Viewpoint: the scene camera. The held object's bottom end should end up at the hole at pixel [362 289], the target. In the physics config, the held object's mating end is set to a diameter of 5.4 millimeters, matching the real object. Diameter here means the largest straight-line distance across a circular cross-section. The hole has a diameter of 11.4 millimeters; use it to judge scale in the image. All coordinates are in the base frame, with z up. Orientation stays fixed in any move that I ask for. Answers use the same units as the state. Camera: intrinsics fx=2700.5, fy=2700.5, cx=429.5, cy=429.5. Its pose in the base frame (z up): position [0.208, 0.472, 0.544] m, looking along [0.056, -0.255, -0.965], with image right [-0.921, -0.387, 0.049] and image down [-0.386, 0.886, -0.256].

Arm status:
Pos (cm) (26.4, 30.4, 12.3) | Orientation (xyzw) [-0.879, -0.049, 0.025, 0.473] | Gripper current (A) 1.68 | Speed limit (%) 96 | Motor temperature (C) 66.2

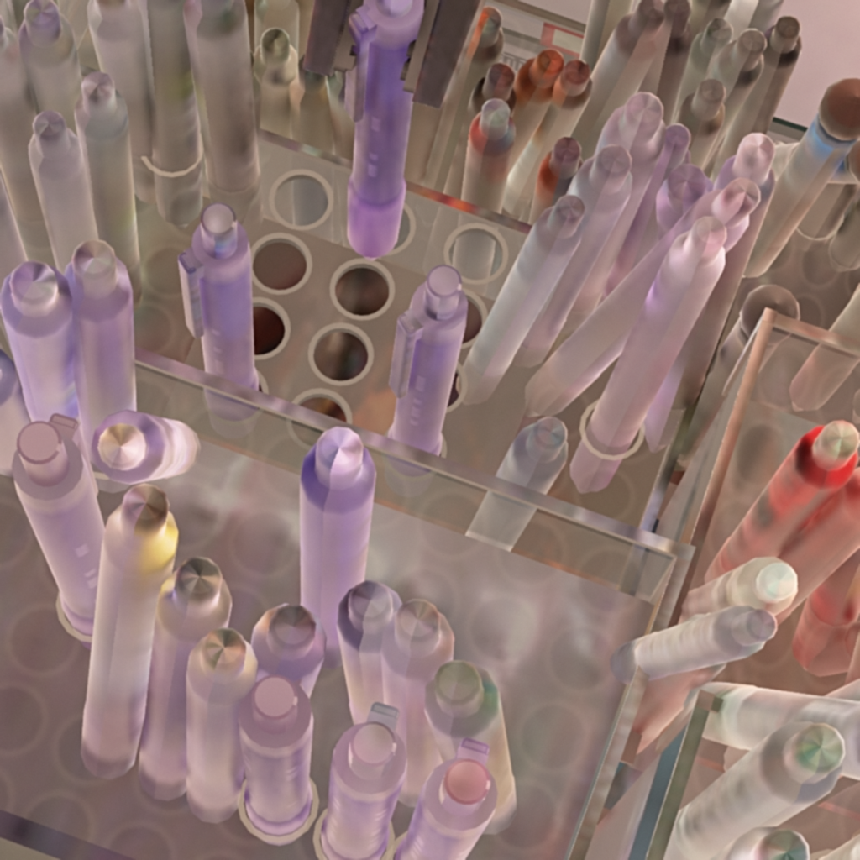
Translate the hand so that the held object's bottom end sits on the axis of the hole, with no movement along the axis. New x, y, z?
(26.3, 30.9, 12.3)

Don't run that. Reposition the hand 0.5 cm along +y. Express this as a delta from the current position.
(0.0, 0.5, 0.0)
